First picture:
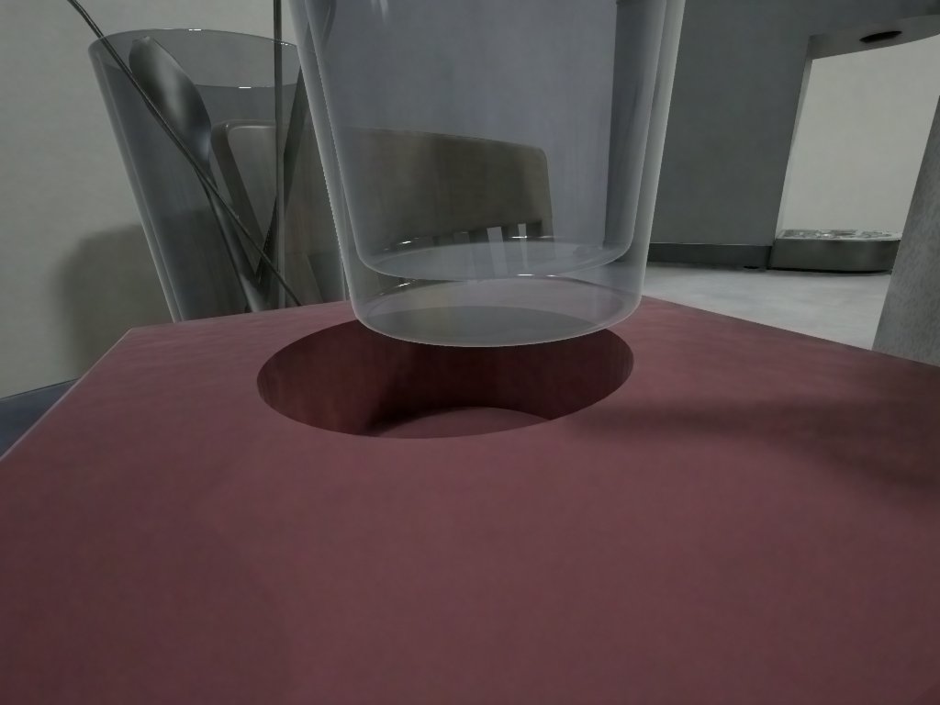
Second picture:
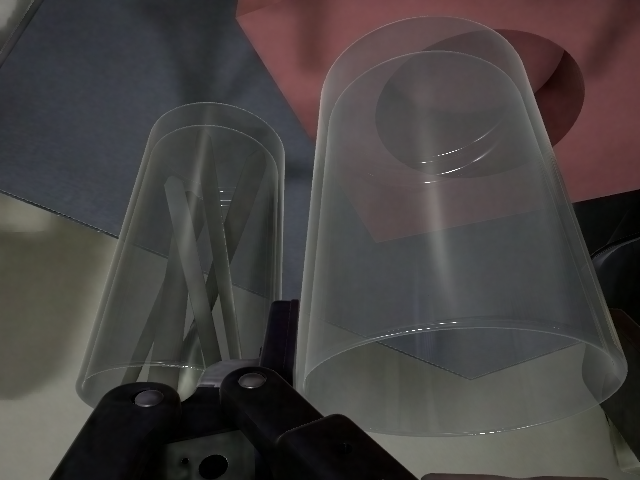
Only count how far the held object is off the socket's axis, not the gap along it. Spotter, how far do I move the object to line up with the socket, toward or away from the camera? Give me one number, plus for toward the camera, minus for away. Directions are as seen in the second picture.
-16 mm
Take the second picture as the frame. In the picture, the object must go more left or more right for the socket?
More right
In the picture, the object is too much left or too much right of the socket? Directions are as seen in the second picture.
Too much left
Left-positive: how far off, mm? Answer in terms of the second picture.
17 mm
